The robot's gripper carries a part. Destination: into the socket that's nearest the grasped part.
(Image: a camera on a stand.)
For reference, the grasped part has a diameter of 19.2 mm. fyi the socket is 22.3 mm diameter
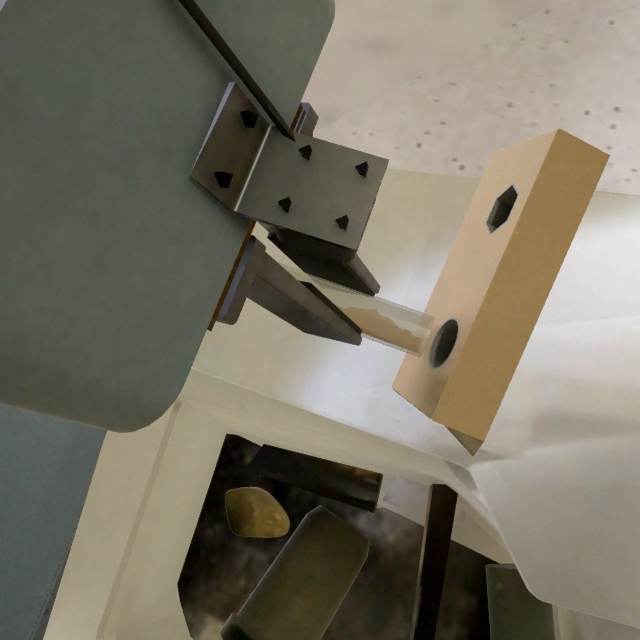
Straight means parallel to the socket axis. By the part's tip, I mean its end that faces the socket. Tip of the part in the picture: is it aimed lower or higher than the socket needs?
higher
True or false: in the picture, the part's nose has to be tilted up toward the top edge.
False
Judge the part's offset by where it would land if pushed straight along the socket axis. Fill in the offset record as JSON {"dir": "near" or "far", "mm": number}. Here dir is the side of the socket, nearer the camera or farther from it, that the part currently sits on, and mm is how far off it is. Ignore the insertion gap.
{"dir": "far", "mm": 10.8}
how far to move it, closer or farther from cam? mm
closer, 10.8 mm
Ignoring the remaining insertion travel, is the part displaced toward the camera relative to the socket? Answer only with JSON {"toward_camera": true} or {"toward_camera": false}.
{"toward_camera": false}
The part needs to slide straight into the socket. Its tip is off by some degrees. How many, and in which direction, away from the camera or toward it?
14 degrees, toward the camera.
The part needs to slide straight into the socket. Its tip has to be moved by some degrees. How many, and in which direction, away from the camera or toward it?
14 degrees, away from the camera.
